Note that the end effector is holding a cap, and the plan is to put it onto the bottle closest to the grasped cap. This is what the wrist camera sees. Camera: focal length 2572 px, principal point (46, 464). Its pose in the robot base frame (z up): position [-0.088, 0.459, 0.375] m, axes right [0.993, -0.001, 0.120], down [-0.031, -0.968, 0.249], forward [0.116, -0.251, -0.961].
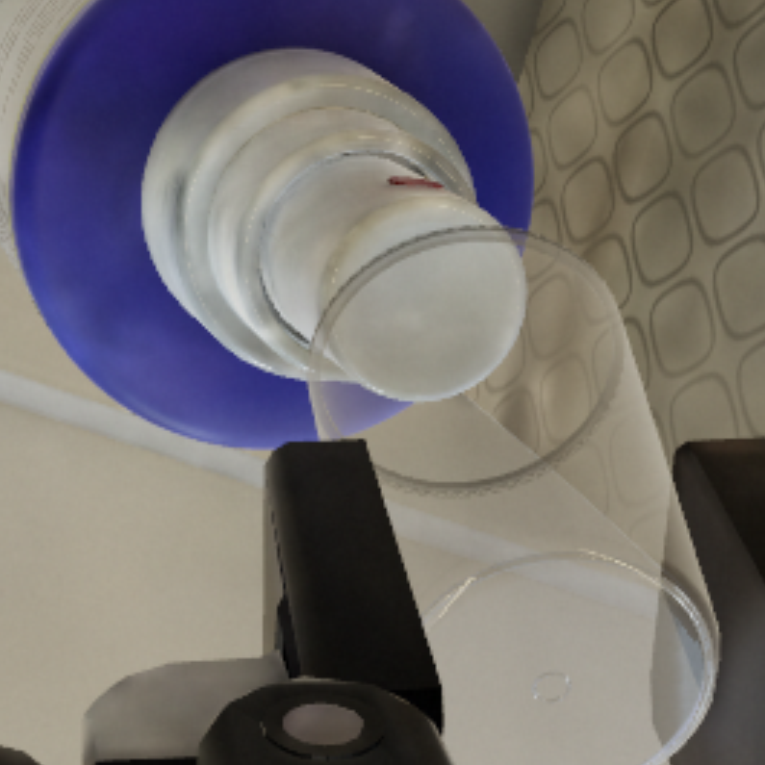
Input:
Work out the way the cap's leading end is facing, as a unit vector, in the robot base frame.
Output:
[0.10, 0.34, -0.93]

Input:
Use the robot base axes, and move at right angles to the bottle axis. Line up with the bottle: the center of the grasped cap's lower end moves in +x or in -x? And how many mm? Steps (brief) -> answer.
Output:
Move right ≈ -0.8 mm, along [1.00, 0.00, 0.00]
Move down in the image ≈ -3.0 mm, along [0.00, -1.00, 0.00]
x: -0.8 × 1.0 + -3.0 × 0.0 = -0.8 mm
Answer: -x, 0.8 mm

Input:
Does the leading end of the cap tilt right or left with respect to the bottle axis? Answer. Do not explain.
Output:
Right

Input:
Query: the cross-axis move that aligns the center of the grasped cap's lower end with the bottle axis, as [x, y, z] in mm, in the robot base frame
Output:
[-0.8, 3.0, 0.0]

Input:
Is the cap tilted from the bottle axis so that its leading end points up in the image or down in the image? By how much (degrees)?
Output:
Up, 20°

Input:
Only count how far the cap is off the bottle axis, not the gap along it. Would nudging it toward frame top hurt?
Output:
No

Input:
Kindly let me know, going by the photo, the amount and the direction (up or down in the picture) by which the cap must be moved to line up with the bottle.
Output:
Up, 3.0 mm

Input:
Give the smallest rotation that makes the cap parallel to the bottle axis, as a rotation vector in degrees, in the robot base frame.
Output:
[-20, 6, 0]

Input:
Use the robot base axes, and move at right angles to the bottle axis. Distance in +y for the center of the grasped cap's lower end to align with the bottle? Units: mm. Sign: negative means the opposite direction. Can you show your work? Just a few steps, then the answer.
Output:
Move right ≈ -0.8 mm, along [1.00, 0.00, 0.00]
Move down in the image ≈ -3.0 mm, along [0.00, -1.00, 0.00]
y: -0.8 × 0.0 + -3.0 × -1.0 = 3.0 mm
Answer: 3.0

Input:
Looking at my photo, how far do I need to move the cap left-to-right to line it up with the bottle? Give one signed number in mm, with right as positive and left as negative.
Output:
-0.8 mm

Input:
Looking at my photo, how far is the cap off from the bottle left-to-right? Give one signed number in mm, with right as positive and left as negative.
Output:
+0.8 mm

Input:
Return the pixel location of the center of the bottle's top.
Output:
(427, 301)

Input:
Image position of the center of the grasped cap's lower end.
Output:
(465, 363)

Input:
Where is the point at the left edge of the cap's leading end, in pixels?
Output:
(307, 358)

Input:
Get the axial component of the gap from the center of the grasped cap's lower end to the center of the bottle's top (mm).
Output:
8.2 mm

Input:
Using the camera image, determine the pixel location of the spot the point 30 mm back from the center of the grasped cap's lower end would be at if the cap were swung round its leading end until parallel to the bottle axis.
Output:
(600, 466)

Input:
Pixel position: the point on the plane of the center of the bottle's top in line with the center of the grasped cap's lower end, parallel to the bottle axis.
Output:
(435, 340)
